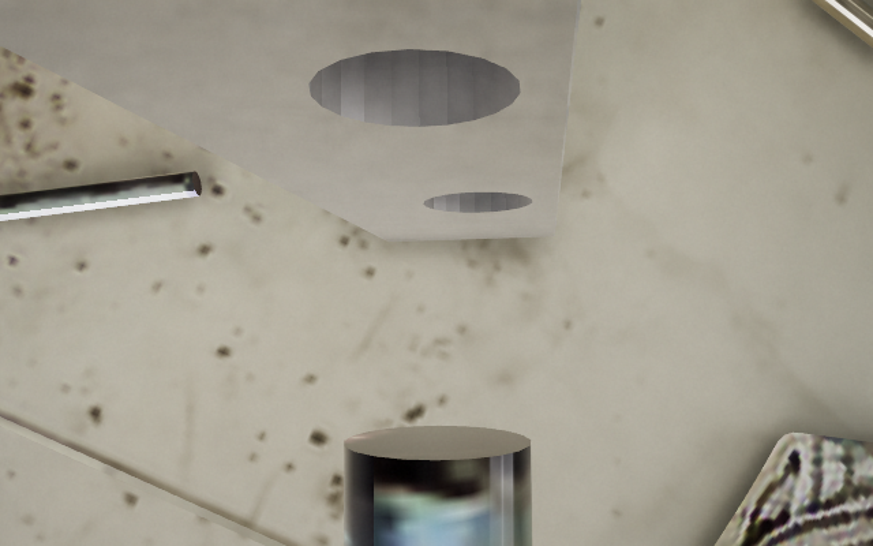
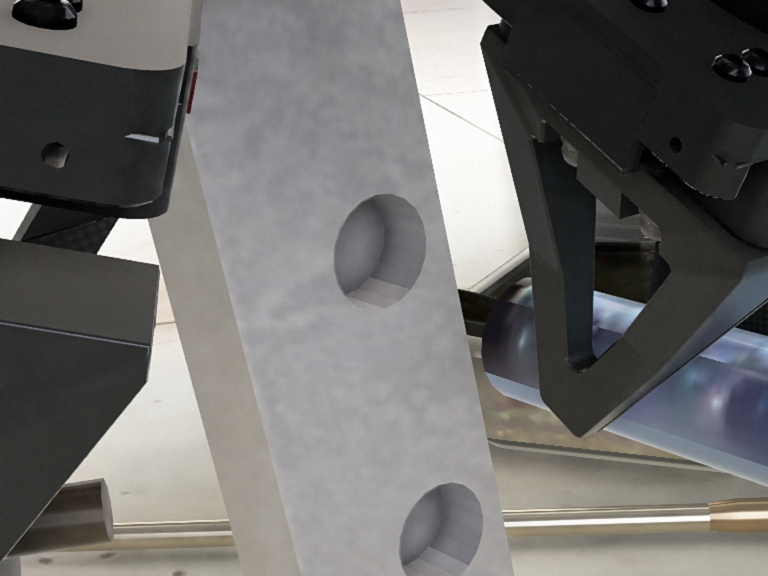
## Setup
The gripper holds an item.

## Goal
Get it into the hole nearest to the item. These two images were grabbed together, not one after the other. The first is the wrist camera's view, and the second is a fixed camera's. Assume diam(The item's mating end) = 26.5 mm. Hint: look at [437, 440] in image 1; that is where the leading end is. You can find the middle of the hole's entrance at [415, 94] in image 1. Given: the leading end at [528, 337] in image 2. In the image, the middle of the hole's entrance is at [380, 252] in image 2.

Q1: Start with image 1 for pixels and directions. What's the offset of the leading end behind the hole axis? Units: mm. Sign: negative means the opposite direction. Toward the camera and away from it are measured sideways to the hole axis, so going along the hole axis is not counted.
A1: 11
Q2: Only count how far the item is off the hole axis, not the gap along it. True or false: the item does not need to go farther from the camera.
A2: True
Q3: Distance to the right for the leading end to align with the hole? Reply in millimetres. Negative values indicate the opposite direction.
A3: -3
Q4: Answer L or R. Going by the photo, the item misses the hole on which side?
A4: R
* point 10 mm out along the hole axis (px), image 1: [415, 169]
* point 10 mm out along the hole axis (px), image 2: [407, 259]
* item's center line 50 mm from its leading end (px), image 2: [704, 391]
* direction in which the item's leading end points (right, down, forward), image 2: [-0.62, -0.18, 0.77]
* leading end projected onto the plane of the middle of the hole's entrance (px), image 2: [392, 295]
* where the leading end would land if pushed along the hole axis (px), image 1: [434, 121]
